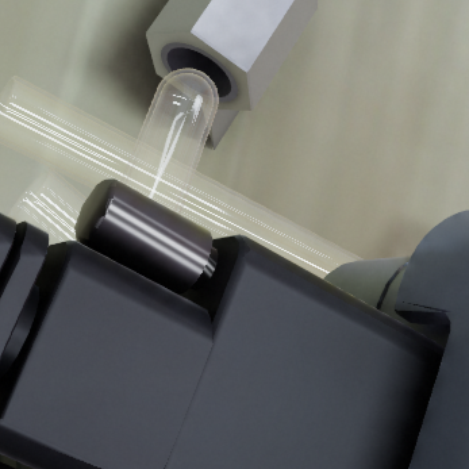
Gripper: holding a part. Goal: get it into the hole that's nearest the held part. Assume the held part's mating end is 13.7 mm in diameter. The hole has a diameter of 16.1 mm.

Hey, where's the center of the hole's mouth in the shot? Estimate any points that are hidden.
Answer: [198, 72]
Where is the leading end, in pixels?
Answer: [196, 74]
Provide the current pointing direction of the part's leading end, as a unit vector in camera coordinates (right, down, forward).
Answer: [0.35, -0.86, 0.38]
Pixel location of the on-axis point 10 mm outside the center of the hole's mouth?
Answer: [175, 107]
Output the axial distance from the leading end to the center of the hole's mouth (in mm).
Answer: 1.1 mm
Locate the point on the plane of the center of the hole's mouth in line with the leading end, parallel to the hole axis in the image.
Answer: [198, 70]
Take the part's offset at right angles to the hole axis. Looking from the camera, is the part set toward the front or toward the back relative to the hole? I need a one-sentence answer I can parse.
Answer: It is set toward the front.
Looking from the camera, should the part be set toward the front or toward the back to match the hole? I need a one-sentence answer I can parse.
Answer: It should be set toward the back.
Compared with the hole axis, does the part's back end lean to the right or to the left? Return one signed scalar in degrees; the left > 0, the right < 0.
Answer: -12
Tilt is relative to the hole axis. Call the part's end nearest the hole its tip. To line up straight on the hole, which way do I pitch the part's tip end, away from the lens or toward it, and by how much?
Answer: Toward the lens, 4°
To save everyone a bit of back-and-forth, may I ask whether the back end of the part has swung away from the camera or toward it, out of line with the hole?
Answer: Toward
